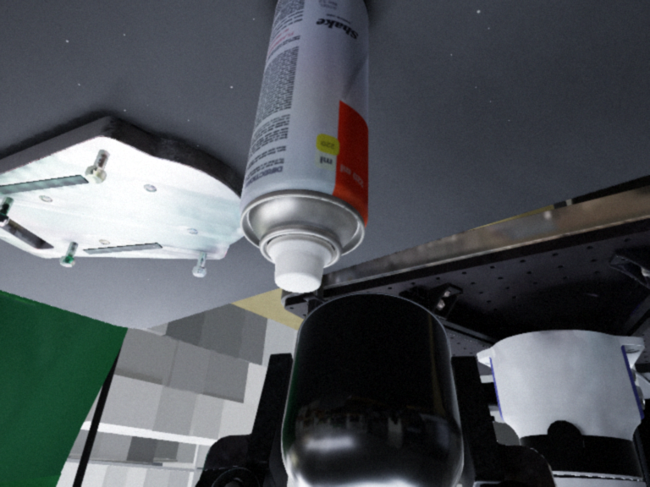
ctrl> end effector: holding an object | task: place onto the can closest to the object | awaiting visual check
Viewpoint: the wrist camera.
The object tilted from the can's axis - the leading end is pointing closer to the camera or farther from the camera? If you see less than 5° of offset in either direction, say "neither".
farther

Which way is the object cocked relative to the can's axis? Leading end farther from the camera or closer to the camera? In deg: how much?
farther, 24°

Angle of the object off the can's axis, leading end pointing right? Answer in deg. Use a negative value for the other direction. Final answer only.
+3

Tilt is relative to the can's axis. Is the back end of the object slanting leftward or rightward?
It slants leftward.

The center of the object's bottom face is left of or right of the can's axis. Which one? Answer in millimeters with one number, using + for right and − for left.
+27.7

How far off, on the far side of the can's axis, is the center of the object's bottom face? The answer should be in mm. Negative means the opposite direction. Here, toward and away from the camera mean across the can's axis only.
+1.0
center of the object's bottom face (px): [371, 348]
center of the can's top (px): [297, 284]
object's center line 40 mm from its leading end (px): [370, 461]
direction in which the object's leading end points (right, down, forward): [0.10, -0.58, 0.81]
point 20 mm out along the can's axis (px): [293, 336]
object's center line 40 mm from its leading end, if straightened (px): [372, 478]
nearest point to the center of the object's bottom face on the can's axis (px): [292, 343]
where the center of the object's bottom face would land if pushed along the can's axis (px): [371, 288]
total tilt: 24°
